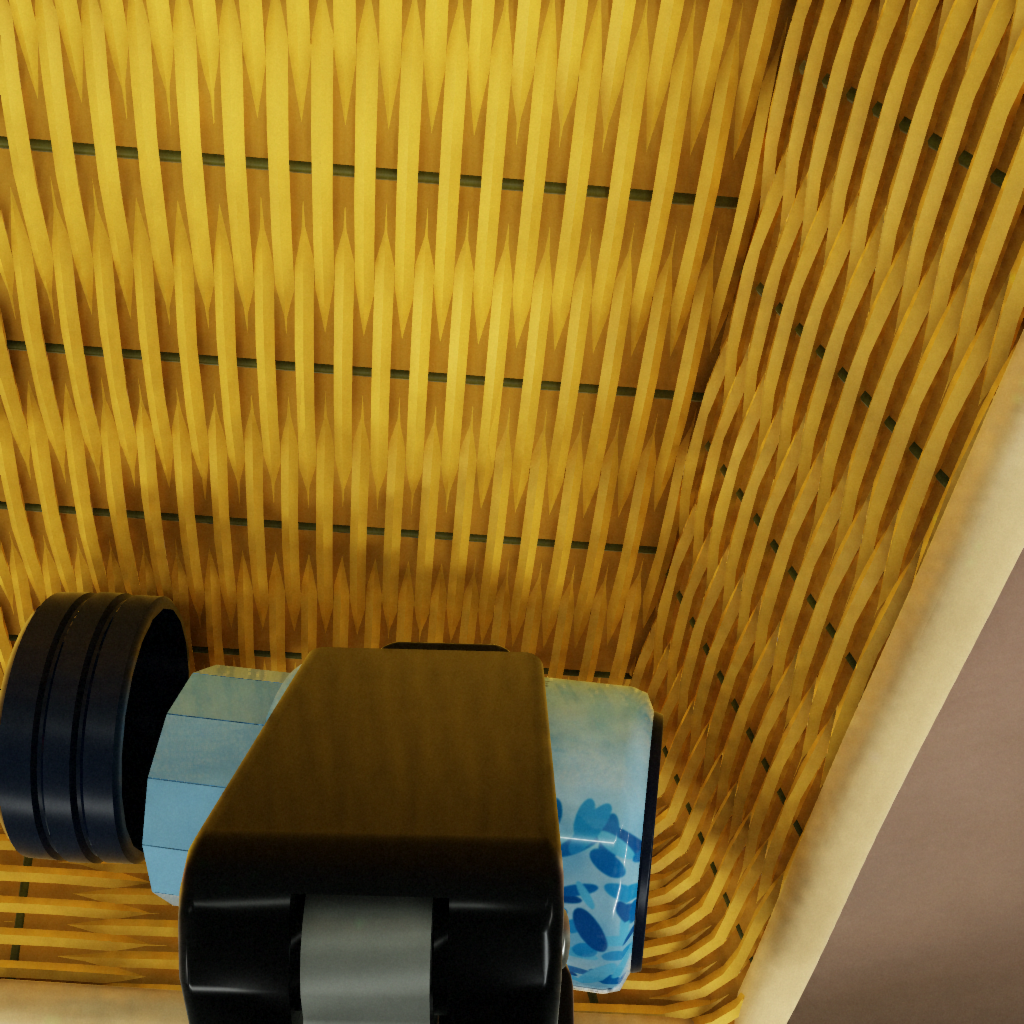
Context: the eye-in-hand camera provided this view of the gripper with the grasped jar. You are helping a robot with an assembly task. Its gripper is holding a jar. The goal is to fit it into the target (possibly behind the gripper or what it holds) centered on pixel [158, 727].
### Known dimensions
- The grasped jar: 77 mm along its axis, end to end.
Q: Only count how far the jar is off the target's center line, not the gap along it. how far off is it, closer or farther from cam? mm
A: closer, 3 mm

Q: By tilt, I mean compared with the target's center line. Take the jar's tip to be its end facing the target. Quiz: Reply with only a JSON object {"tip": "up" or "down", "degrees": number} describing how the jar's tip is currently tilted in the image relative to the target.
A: {"tip": "up", "degrees": 4}

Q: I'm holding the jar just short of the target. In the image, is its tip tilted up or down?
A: Up

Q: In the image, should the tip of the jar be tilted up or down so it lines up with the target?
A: down

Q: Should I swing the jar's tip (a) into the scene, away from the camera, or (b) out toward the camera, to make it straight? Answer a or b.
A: b

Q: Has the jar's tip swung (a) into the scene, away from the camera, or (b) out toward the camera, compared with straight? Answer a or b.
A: a

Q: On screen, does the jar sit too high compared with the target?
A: No

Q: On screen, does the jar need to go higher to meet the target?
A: Yes
